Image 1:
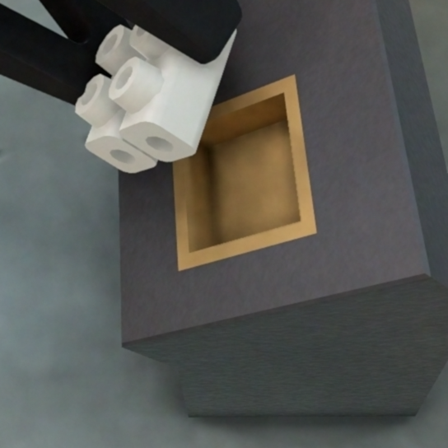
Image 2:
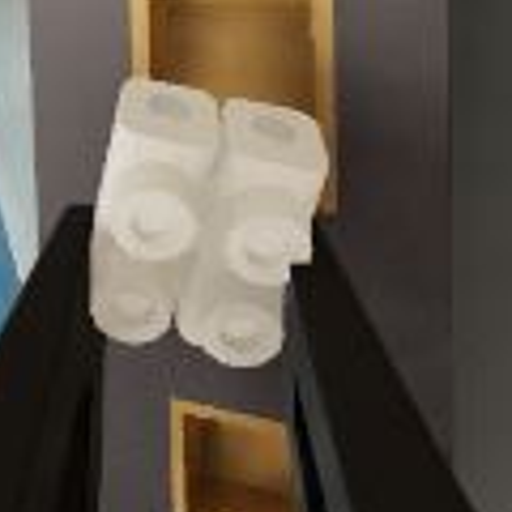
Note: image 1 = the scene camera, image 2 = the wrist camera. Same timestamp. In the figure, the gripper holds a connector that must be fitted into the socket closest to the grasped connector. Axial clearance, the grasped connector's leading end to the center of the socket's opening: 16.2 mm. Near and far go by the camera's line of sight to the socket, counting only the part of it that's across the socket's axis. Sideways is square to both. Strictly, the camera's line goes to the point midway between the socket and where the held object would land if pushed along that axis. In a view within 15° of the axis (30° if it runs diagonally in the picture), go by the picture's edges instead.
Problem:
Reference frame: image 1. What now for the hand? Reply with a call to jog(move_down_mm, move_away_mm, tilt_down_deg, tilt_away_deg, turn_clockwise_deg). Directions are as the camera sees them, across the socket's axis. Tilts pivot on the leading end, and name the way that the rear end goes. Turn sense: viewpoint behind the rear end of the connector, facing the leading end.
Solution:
jog(4.8, -4.3, 0, -21, -16)
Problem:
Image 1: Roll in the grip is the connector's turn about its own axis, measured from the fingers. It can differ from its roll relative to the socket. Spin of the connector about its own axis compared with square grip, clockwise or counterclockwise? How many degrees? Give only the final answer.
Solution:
14.9 degrees clockwise
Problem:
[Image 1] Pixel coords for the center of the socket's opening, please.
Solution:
(236, 172)
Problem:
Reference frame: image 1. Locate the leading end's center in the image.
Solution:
(183, 104)
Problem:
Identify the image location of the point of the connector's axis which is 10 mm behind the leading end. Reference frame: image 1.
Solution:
(137, 74)
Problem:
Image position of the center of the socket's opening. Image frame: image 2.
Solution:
(228, 88)
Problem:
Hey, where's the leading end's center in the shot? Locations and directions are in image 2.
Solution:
(195, 183)
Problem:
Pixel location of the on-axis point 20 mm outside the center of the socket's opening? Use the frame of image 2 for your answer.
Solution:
(189, 139)
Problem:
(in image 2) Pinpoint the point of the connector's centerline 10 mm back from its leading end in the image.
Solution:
(197, 247)
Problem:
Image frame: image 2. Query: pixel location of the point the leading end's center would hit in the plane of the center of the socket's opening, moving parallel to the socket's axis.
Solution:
(226, 135)
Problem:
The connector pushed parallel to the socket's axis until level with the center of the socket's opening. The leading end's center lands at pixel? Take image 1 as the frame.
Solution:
(236, 139)
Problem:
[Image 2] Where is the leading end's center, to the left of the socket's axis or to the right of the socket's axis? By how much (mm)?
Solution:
0 mm
